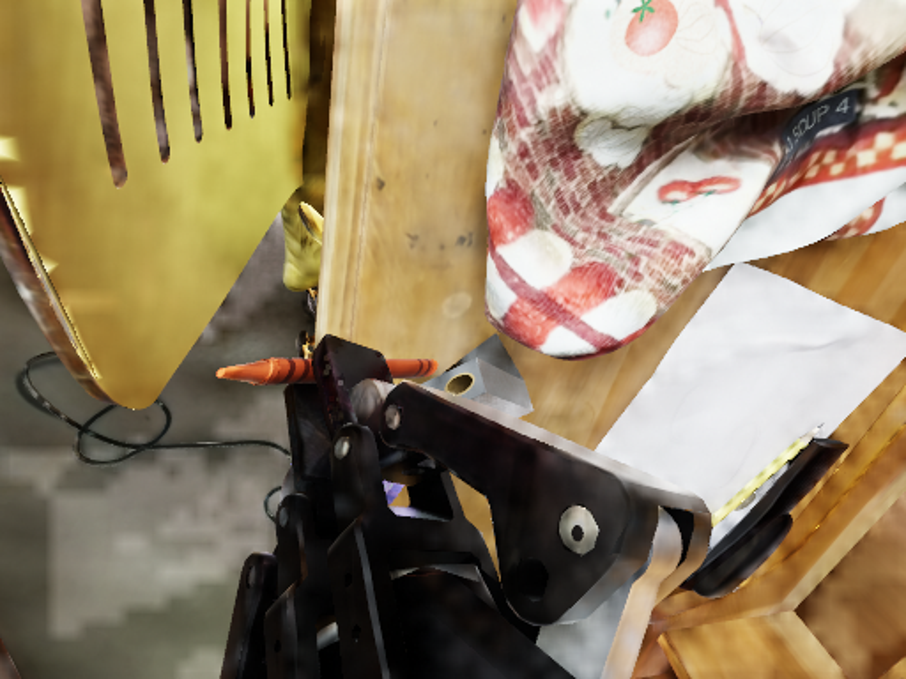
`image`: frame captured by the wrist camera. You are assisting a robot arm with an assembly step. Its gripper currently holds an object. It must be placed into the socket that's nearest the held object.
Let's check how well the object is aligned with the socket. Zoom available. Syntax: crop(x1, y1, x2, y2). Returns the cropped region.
crop(340, 270, 520, 450)
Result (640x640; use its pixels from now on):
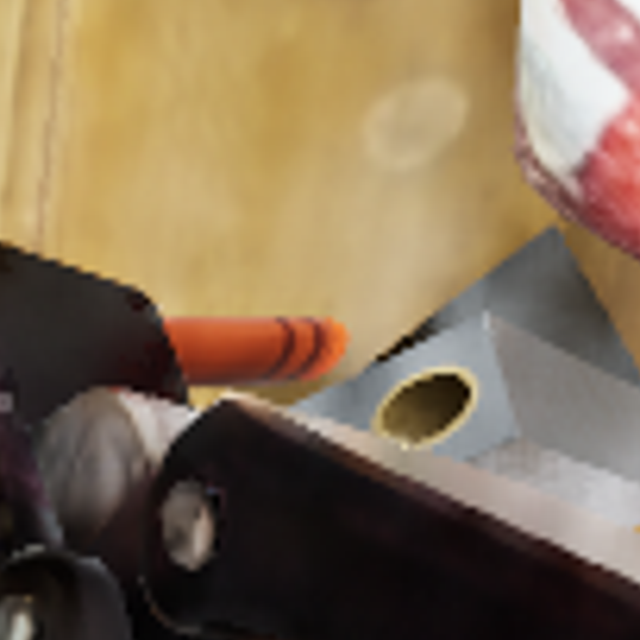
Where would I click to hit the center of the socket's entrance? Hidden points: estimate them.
(424, 408)
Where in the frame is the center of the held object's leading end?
(312, 350)
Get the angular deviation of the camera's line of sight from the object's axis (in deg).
36
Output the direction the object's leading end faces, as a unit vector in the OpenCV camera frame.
[0.55, 0.04, 0.83]
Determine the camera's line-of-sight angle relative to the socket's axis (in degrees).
34
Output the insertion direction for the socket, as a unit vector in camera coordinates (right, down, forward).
[0.54, 0.27, 0.80]
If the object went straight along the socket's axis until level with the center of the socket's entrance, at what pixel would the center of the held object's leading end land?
(384, 379)
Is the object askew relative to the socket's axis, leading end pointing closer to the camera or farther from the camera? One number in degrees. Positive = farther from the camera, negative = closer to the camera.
4
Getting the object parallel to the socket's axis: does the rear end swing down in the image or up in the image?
up
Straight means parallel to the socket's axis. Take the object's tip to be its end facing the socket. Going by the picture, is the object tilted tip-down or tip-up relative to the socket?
tip-up
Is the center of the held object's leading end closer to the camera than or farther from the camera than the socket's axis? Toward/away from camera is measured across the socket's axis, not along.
farther
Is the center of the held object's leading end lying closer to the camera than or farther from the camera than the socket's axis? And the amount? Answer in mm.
7.0 mm farther
